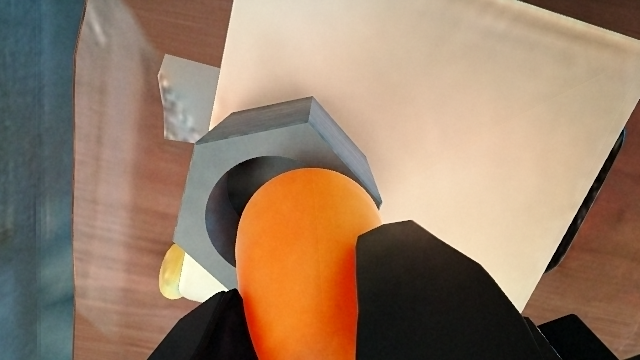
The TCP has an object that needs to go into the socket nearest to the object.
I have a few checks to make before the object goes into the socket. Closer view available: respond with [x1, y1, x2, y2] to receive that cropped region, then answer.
[180, 20, 520, 360]
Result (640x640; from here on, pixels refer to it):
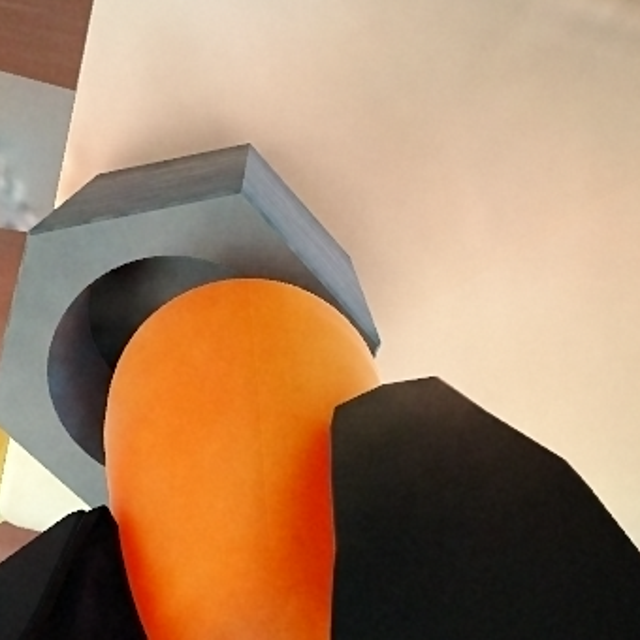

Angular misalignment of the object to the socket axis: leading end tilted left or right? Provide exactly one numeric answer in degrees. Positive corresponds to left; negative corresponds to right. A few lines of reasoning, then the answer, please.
Leading end at (247, 399)
30 mm back along its center line: (263, 561)
If it were straight, that would be at (239, 541)
The difference has a component of 27.3 px right
At about 10.08 px/mm, that's 27.3 / 10.08 = 2.7 mm
Its rear end leans asin(2.7 / 30) = 5° that way, so its leading end points left
Final answer: 5

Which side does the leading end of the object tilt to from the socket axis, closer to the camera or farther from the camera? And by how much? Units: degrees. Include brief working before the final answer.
Leading end at (247, 399)
30 mm back along its center line: (263, 561)
If it were straight, that would be at (239, 541)
The difference has a component of 18.4 px farther from the camera
At about 8.38 px/mm, that's 18.4 / 8.38 = 2.2 mm
Its rear end leans asin(2.2 / 30) = 4° that way, so its leading end points closer to the camera
Final answer: 4° closer

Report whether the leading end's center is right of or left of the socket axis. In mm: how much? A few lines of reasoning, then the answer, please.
Leading end at (247, 399), socket at (178, 381)
Gap along the axis ≈ 5.6 mm
Pushed straight in, it lands at (248, 381)
Its miss has a component of 69.0 px right
Scale that way ≈ 6.98 px/mm
Offset = 69.0 / 6.98 = 9.9 mm
Final answer: 9.9 mm right

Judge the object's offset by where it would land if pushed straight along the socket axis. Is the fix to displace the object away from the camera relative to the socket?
Yes

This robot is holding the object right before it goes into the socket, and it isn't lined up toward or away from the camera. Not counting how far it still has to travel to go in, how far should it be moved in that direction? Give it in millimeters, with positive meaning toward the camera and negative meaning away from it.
-1.7 mm

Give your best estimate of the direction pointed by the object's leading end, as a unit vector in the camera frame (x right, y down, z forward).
[-0.07, -0.42, 0.91]

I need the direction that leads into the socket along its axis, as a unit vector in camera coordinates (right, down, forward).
[0.01, -0.34, 0.94]
